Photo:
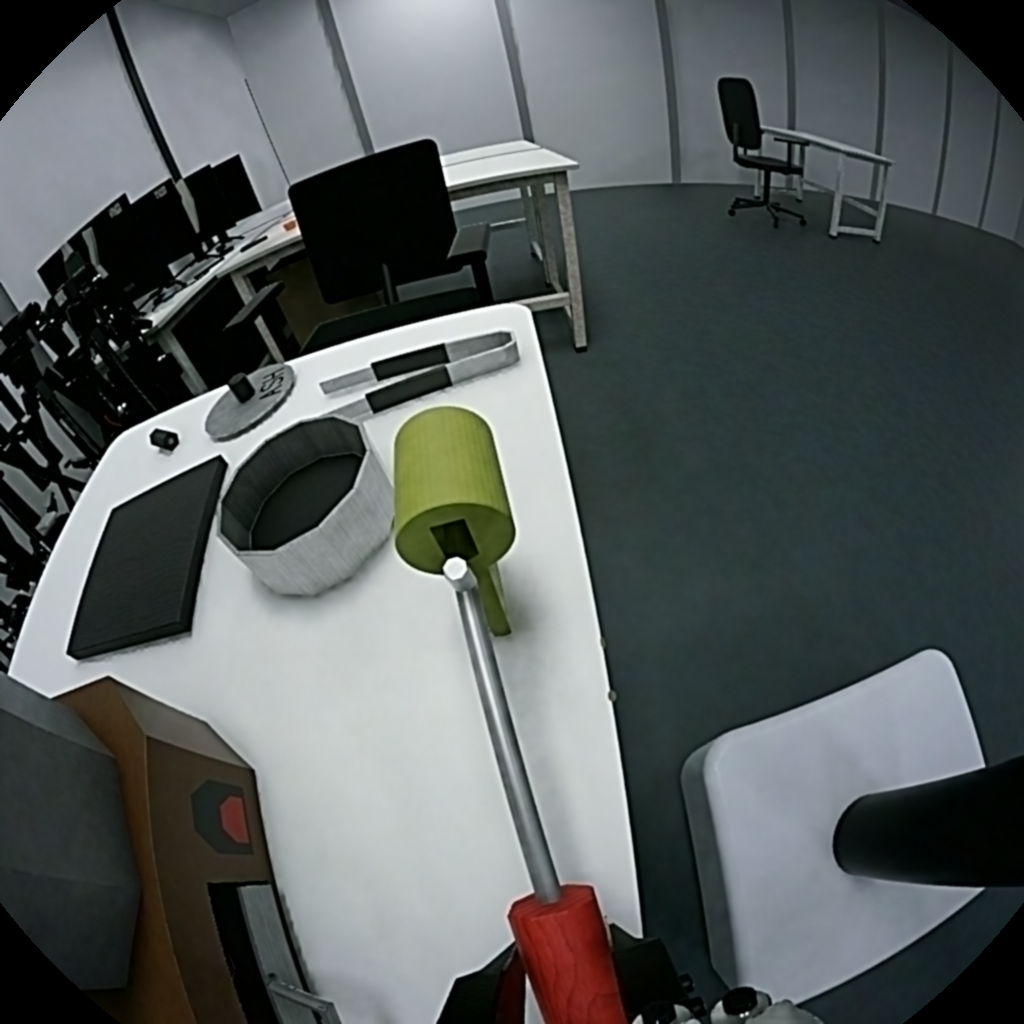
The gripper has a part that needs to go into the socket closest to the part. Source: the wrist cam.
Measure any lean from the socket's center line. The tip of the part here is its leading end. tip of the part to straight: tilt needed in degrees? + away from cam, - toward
+9°

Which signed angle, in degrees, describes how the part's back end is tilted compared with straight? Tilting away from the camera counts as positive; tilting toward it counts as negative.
+9°

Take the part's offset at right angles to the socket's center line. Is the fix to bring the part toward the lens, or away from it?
Toward the lens, 2.9 mm.

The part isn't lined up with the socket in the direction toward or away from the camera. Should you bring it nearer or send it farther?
Nearer

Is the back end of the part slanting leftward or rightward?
It slants rightward.

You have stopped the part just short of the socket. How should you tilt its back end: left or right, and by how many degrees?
Left, 4°

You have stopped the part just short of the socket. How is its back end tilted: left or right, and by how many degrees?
Right, 4°
